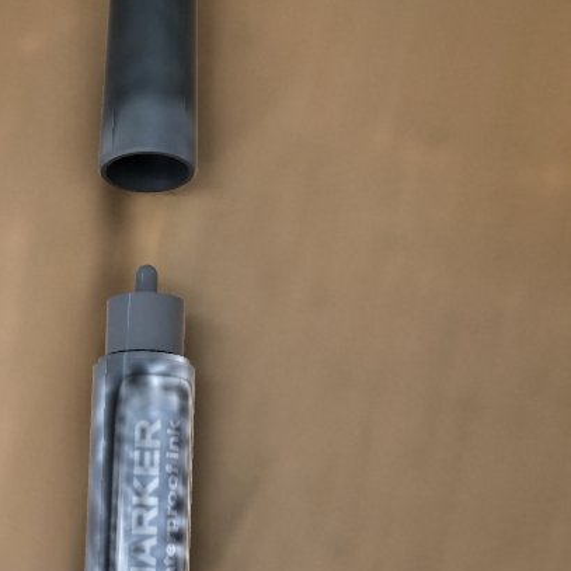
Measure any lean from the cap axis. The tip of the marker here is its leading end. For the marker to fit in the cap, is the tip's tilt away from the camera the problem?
No
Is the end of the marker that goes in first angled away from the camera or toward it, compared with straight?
toward
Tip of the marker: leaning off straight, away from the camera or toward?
Toward
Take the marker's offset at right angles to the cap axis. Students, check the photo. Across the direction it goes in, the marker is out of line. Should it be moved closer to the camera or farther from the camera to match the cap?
Farther
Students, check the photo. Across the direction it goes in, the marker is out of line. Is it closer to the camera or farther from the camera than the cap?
Closer
